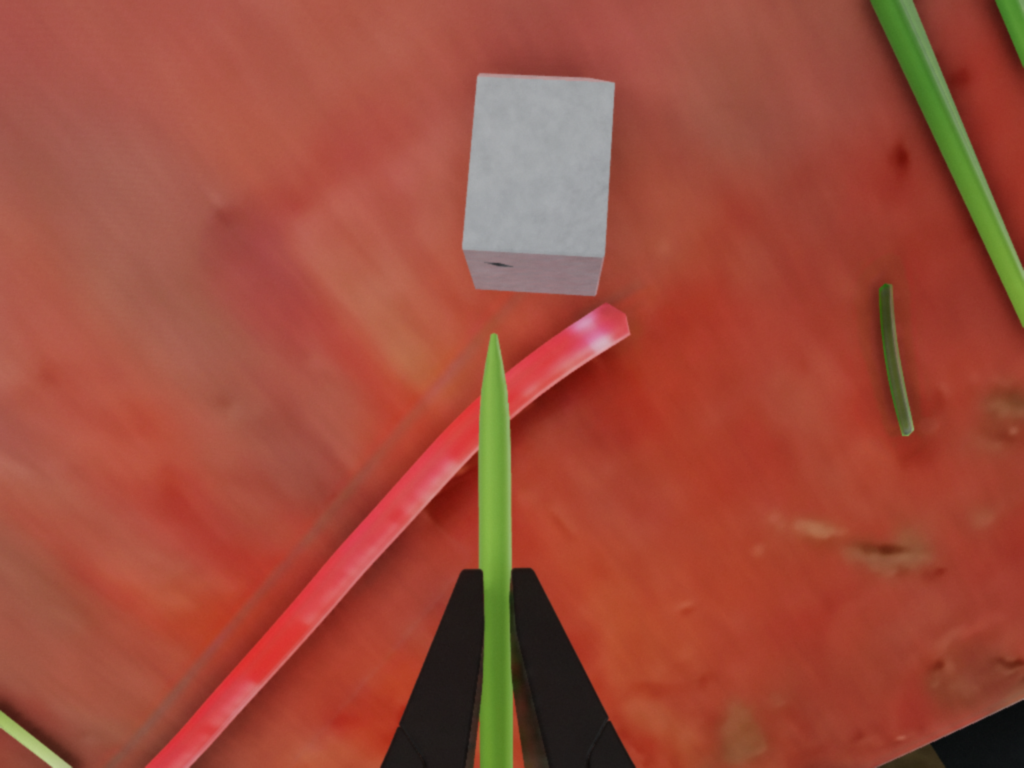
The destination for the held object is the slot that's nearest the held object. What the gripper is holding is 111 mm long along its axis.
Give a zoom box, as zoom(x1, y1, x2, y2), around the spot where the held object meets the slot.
zoom(350, 170, 670, 490)
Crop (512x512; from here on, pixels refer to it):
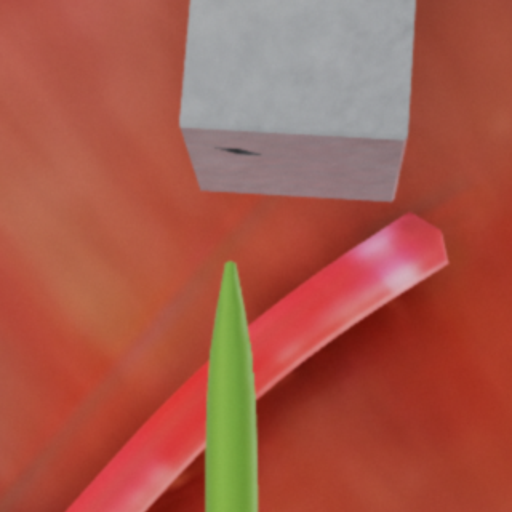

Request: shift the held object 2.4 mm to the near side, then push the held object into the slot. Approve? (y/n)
No. That move goes the wrong way. Swing the held object's rear end 4.8° left and 2.4° to the far side, pivoting on its leading end. Shift the held object 2.4 mm to the far side. Then push it straight in.
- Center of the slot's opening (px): (239, 151)
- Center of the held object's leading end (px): (230, 261)
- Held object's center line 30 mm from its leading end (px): (231, 491)
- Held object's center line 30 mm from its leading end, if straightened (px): (212, 491)
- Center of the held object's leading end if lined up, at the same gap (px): (230, 265)
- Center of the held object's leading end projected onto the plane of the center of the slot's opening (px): (239, 145)
